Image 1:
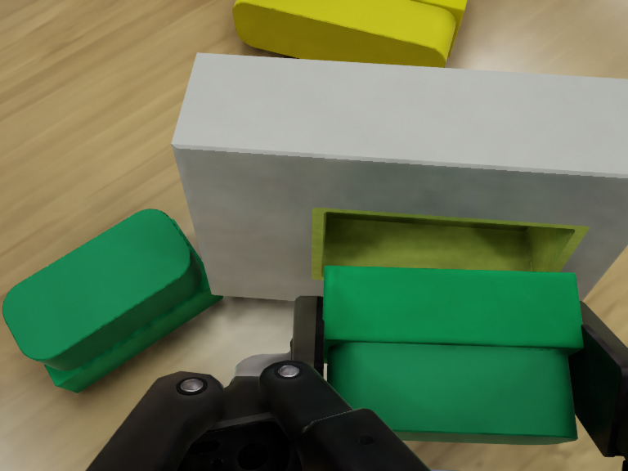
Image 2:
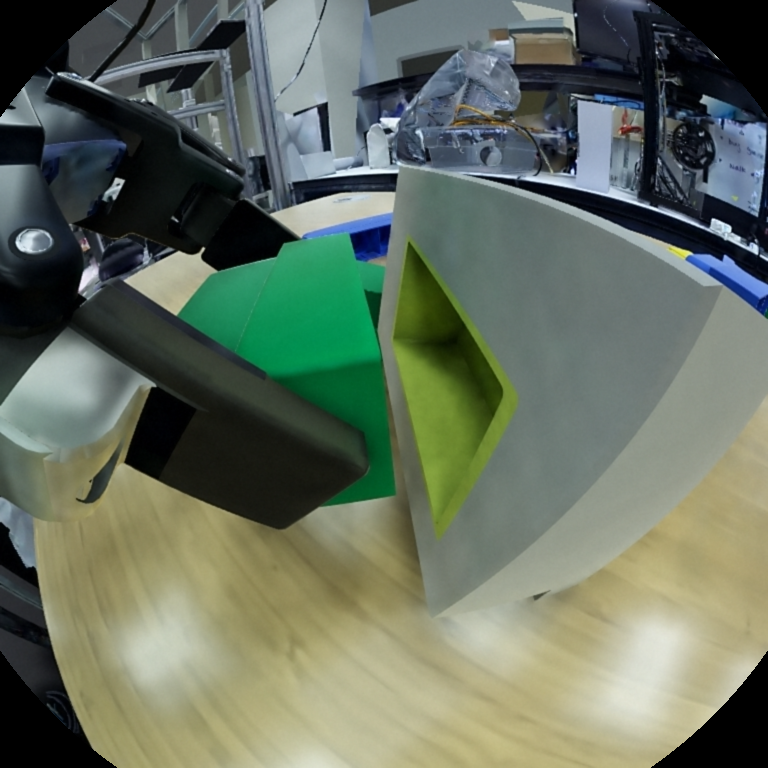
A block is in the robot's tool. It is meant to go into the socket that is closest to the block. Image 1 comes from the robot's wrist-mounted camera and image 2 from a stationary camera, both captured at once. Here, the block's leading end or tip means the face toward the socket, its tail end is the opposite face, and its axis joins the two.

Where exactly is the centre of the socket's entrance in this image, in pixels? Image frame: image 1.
(437, 255)
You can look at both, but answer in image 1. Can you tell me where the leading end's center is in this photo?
(438, 287)
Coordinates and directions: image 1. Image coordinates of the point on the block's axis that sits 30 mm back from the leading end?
(443, 400)
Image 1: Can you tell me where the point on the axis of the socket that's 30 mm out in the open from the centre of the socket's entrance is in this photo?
(441, 351)
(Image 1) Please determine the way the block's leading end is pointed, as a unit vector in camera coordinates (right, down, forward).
[0.03, -0.92, 0.38]
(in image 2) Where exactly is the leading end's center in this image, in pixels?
(366, 332)
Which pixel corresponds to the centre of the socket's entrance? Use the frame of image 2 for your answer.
(422, 353)
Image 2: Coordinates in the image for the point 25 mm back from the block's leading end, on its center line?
(256, 351)
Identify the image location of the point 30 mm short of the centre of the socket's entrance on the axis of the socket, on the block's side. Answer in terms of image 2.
(289, 349)
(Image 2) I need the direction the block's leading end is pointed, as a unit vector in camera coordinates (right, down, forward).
[0.98, -0.16, 0.06]
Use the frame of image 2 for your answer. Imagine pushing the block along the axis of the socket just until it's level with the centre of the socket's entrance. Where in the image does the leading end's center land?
(424, 335)
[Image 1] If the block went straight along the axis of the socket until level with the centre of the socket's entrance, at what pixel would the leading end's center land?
(437, 247)
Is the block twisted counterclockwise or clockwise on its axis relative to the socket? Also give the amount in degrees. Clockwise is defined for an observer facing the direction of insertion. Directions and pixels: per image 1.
counterclockwise, 1 deg
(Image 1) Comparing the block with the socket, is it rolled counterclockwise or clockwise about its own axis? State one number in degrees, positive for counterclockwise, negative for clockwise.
1
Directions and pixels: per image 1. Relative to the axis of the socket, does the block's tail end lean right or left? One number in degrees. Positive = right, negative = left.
0
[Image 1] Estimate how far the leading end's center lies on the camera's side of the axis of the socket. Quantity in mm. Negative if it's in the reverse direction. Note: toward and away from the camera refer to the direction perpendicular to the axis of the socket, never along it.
5
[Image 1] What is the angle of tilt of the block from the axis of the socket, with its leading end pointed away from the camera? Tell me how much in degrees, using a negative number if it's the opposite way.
-12
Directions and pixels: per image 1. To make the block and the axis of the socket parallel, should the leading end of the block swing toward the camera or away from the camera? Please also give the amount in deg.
away, 12 deg
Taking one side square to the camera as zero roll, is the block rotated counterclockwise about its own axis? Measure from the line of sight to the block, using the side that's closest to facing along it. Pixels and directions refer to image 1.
no
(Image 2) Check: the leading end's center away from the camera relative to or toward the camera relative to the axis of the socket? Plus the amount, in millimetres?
toward, 2 mm
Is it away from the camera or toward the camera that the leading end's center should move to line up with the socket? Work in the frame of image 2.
away
